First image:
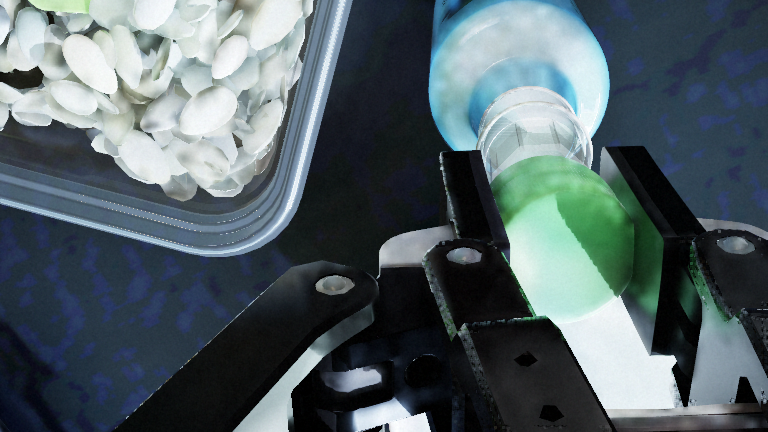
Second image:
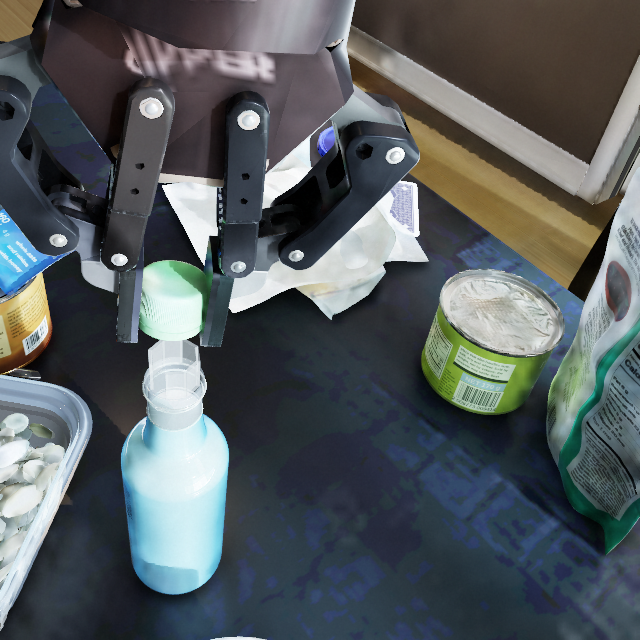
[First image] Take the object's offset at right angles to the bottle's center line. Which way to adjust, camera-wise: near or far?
Far.
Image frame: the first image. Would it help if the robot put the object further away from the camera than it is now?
Yes
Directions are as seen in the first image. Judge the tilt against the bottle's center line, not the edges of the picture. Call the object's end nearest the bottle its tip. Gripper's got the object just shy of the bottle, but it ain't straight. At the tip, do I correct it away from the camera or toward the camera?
Toward
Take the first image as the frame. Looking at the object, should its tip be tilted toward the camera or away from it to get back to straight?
toward
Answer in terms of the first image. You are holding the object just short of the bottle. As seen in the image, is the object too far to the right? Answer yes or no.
No
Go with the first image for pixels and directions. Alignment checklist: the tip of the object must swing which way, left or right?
right
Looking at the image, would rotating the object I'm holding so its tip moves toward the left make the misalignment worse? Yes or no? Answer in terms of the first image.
Yes
